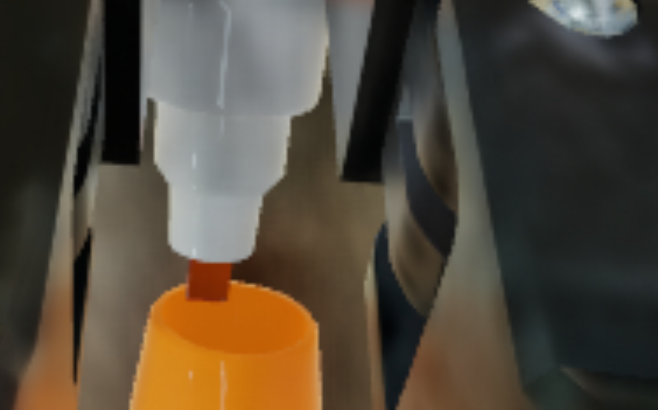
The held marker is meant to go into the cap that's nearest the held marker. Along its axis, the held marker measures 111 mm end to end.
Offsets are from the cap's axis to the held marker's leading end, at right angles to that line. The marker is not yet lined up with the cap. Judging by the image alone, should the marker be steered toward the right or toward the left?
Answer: Toward the right
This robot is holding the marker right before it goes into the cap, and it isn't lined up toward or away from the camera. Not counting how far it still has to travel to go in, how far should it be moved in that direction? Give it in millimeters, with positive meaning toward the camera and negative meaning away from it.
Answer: -2.0 mm
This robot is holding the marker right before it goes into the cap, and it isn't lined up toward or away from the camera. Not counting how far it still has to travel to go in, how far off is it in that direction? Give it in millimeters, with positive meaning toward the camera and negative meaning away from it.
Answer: +2.0 mm
